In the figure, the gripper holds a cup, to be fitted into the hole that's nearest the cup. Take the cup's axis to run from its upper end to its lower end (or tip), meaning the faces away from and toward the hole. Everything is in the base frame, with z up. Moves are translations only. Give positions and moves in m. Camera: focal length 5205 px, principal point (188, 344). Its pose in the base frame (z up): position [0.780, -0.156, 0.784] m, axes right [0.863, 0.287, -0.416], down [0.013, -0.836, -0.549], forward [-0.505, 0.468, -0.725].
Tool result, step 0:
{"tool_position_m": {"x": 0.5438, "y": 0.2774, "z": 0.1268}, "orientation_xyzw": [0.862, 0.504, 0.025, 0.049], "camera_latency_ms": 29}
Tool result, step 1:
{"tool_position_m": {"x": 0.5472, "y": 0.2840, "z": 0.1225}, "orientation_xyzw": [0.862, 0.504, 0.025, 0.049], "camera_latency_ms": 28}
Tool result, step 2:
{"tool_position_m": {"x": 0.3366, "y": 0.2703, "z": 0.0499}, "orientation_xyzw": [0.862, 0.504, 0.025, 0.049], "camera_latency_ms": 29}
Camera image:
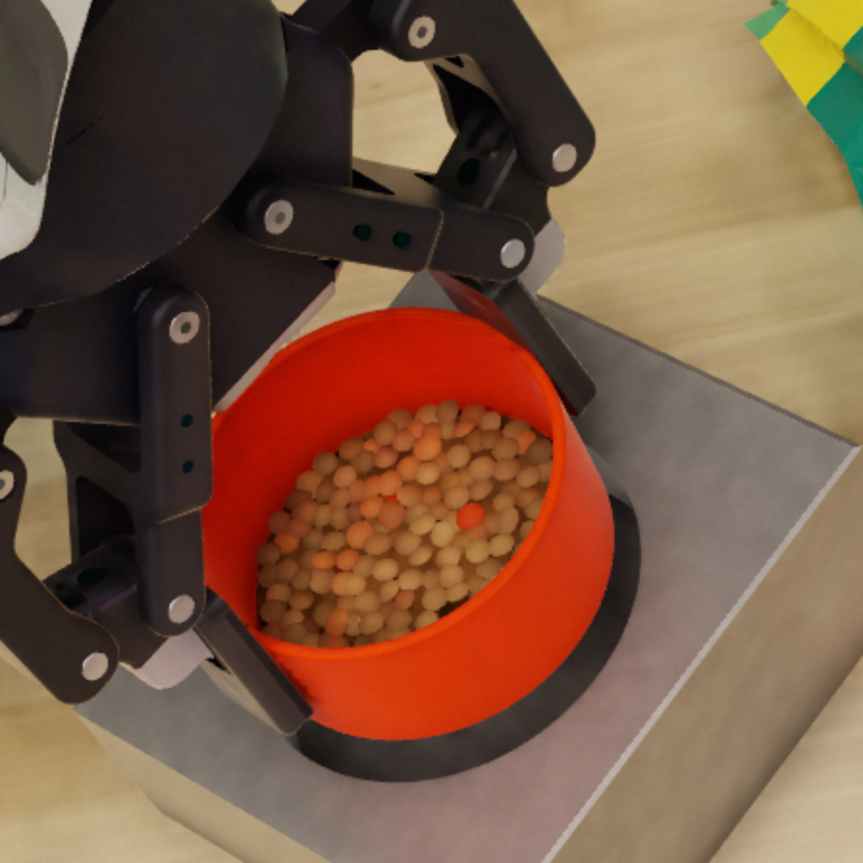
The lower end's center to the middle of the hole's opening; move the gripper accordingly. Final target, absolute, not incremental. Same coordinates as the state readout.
{"x": 0.3370, "y": 0.2684, "z": 0.0437}
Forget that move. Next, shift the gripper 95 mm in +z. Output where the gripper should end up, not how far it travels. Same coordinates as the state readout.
{"x": 0.3366, "y": 0.2703, "z": 0.1449}
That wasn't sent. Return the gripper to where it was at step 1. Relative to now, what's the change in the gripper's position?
{"x": 0.2106, "y": 0.0137, "z": 0.0726}
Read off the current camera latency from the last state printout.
29 ms
